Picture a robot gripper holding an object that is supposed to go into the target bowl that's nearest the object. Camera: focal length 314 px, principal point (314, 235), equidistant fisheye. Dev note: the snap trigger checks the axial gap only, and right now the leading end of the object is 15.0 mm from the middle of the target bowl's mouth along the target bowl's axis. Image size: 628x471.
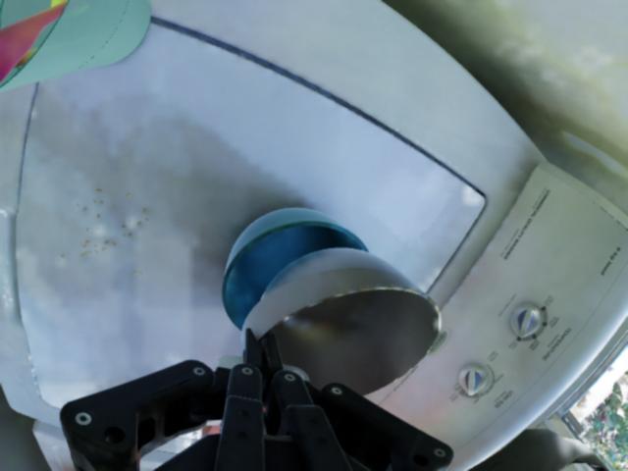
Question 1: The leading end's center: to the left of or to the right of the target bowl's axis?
Right
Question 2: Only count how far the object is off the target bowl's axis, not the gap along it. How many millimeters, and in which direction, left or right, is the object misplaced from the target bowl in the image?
16 mm, right
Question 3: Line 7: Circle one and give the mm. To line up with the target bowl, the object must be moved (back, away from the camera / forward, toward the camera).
Back, away from the camera, 8 mm
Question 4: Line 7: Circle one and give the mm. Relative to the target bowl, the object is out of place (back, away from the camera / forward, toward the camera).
Forward, toward the camera, 8 mm
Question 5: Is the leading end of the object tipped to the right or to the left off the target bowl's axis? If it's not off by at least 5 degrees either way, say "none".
none
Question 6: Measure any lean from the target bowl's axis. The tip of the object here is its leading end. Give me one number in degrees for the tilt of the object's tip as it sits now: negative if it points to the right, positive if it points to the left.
-4°
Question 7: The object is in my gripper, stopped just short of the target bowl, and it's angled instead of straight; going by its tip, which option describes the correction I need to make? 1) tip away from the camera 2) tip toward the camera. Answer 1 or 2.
1
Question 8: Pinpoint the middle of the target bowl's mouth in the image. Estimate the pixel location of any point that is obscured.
(301, 292)
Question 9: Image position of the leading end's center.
(324, 288)
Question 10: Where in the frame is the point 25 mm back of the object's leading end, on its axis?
(333, 315)
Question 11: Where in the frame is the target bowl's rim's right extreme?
(369, 264)
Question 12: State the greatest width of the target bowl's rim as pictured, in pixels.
147
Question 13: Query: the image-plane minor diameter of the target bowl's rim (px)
111
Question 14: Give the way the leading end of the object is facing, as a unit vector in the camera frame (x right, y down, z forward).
[-0.21, -0.56, 0.80]
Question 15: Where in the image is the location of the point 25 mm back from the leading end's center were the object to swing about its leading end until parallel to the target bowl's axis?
(335, 312)
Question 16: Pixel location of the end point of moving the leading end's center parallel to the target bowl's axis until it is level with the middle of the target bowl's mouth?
(318, 275)
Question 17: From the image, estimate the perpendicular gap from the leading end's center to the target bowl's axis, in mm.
18
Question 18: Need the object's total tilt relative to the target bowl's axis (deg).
5
